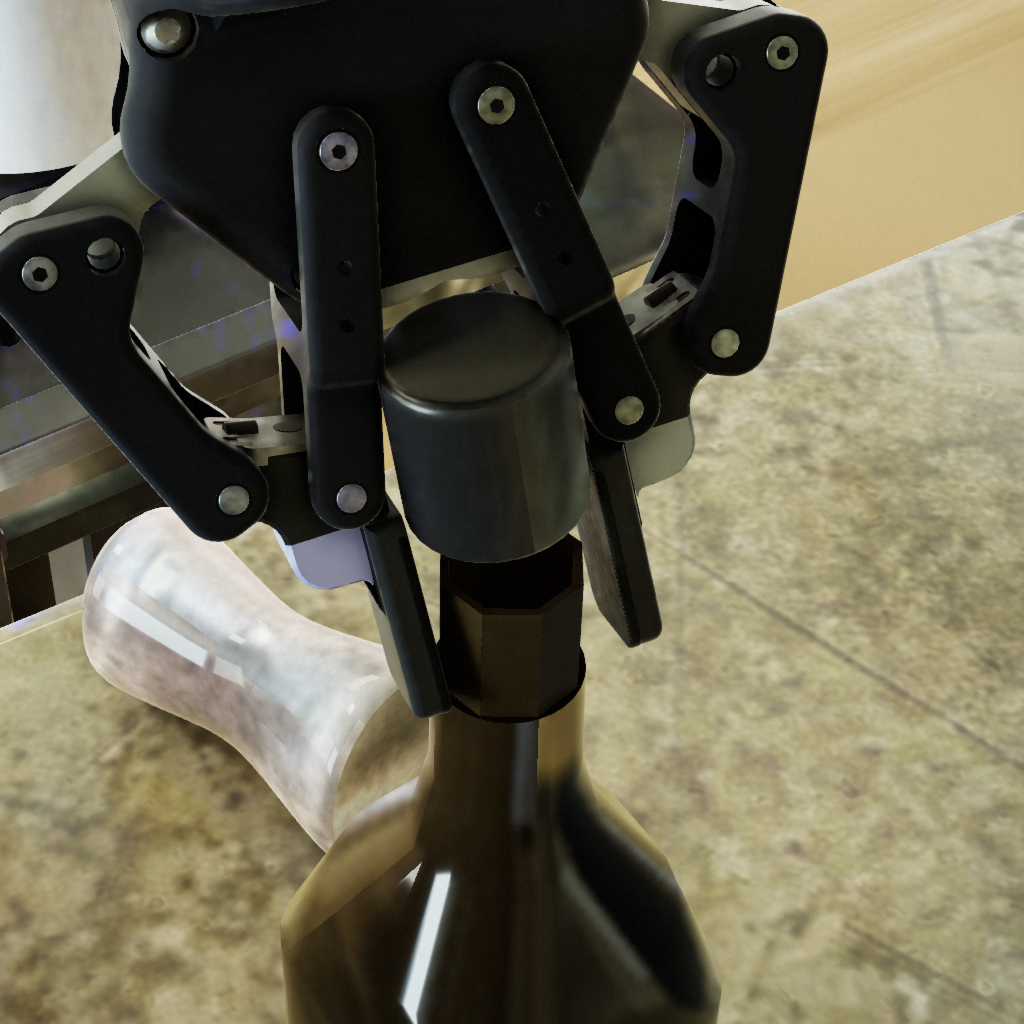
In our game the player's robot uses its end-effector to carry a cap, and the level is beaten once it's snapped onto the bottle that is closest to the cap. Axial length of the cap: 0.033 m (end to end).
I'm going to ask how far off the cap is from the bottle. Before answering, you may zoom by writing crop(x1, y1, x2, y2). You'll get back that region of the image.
crop(290, 260, 730, 700)
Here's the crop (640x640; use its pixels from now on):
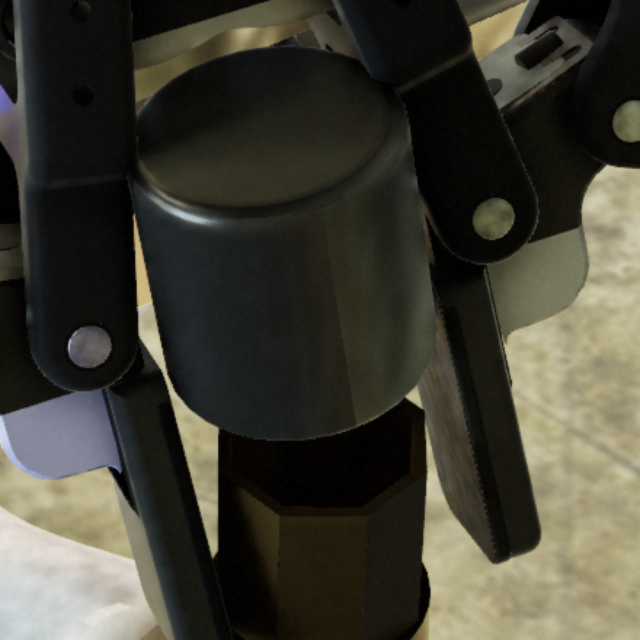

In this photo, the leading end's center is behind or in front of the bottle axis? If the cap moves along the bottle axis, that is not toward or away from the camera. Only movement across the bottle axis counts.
Behind

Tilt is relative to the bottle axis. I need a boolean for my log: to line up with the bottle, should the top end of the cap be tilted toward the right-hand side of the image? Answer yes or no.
yes

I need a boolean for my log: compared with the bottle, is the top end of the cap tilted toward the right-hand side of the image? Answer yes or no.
no

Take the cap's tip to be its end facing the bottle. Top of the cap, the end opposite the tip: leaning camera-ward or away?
Away

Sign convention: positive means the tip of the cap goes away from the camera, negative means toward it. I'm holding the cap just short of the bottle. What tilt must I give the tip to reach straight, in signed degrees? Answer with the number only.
2
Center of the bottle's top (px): (322, 440)
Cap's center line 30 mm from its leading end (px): (267, 147)
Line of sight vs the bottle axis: 45°
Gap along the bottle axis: 1.08 cm
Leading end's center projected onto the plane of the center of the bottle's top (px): (301, 421)
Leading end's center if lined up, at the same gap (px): (324, 373)
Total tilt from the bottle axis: 9°
